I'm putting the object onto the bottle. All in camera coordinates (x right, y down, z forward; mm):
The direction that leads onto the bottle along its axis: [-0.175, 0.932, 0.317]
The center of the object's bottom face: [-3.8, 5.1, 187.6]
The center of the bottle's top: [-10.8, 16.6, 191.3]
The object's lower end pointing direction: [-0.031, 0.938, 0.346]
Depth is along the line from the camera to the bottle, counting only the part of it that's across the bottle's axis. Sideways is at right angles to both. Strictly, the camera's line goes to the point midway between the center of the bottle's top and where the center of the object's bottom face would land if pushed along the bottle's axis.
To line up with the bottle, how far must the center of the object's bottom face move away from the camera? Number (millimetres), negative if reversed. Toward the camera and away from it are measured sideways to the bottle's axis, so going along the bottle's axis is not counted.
-0.3

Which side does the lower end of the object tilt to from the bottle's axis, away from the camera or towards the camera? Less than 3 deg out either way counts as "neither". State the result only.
neither

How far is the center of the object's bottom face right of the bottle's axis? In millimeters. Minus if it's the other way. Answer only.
4.7

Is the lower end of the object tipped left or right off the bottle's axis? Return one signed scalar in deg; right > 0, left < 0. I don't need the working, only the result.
8.3
